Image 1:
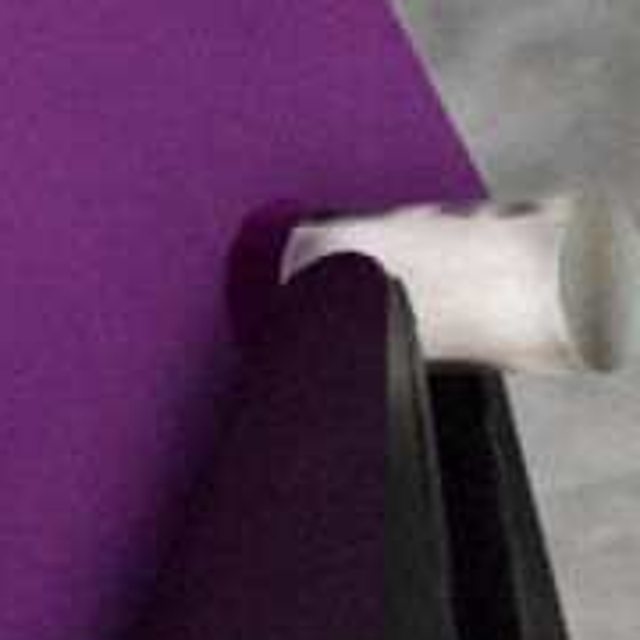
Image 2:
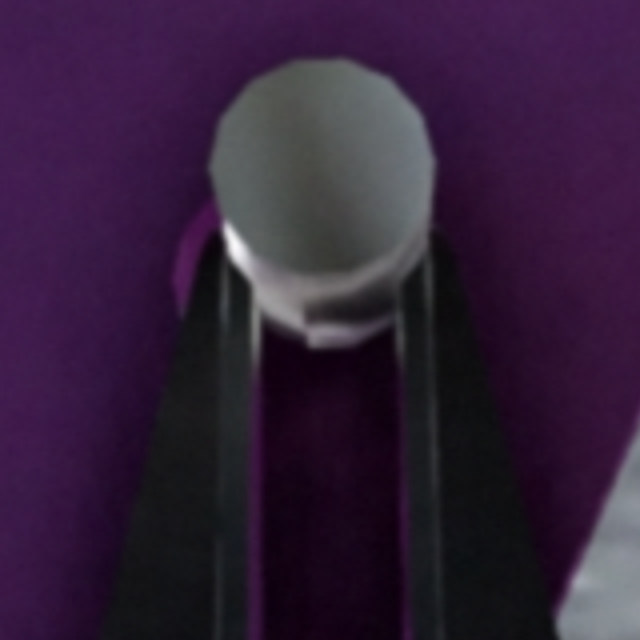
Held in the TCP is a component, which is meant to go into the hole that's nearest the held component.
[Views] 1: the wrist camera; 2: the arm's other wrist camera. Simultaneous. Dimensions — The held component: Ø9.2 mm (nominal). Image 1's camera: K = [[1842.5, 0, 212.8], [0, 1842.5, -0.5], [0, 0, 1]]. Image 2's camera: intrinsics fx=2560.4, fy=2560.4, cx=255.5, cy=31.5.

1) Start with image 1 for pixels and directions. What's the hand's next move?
Shift the component 0.0024 m toward the viewer. Then guide it straight in.
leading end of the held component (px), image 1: (331, 288)
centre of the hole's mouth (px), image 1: (283, 289)
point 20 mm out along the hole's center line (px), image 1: (596, 289)
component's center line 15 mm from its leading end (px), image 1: (558, 284)
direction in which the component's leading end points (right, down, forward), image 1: [-0.74, 0.12, 0.66]
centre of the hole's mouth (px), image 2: (281, 277)
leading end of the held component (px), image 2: (329, 251)
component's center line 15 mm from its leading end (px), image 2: (322, 180)
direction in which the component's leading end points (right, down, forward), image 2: [0.04, 0.28, 0.96]
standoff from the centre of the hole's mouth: 0.0016 m
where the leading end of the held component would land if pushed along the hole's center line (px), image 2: (328, 257)
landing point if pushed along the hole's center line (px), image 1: (309, 288)
